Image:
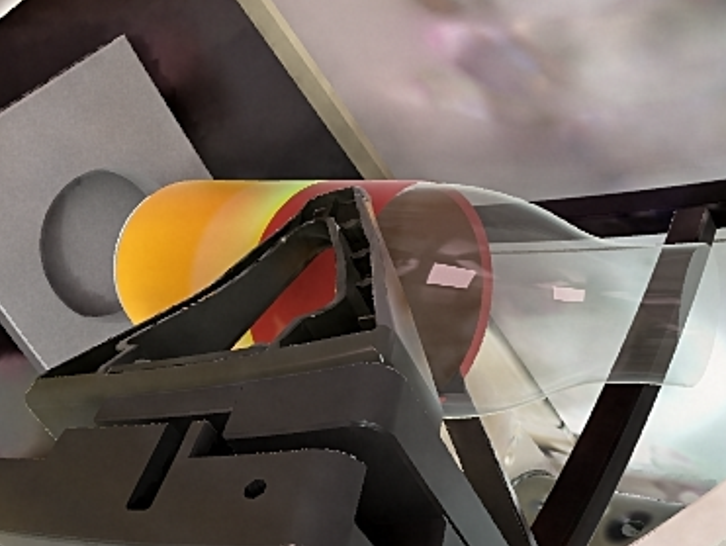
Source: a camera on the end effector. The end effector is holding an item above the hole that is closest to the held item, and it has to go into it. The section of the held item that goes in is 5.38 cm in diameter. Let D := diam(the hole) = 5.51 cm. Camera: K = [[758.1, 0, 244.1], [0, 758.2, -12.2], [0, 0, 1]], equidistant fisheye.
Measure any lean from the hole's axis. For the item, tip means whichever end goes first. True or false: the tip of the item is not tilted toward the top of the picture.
False
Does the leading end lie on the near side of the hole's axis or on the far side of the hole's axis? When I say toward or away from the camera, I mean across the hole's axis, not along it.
Far side
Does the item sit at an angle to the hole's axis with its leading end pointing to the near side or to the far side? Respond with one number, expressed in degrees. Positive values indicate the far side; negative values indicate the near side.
-7
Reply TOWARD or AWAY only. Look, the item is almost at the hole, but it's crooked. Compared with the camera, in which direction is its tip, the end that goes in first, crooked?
TOWARD
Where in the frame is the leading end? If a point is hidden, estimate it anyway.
(181, 263)
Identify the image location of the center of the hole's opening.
(115, 245)
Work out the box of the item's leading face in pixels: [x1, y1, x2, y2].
[111, 185, 242, 340]
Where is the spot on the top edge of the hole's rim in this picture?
(124, 168)
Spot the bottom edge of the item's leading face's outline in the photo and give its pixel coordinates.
(171, 340)
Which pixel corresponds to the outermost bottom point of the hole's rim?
(107, 323)
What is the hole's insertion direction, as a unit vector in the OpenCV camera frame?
[-0.55, 0.25, 0.80]
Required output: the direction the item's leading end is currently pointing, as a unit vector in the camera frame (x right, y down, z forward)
[-0.63, 0.18, 0.75]
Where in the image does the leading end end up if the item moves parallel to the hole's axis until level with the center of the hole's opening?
(137, 257)
